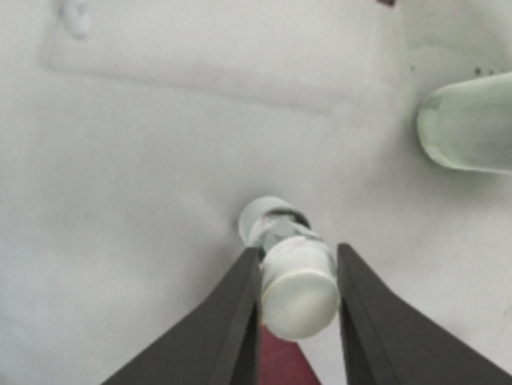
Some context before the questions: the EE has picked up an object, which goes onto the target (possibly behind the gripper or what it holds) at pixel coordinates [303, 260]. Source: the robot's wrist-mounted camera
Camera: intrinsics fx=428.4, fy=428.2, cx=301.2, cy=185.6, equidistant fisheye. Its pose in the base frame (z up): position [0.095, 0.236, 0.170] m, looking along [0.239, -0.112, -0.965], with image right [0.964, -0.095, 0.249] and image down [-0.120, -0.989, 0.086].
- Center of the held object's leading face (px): [297, 269]
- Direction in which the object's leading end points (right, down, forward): [-0.03, -0.11, 0.99]
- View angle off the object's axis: 17°
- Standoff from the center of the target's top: 5.8 mm
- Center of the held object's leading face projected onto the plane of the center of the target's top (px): [292, 264]
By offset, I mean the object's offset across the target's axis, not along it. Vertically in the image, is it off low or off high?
Low
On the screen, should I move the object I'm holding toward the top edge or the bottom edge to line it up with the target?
top
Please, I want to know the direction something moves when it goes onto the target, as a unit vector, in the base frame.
[0.00, 0.00, -1.00]
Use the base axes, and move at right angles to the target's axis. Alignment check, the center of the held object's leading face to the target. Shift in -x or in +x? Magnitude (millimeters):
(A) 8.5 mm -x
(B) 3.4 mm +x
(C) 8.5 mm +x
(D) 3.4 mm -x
B
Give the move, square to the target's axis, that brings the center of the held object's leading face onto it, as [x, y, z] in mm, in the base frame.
[3.4, 0.8, 0.0]
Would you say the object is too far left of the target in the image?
Yes
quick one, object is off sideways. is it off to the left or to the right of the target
to the left
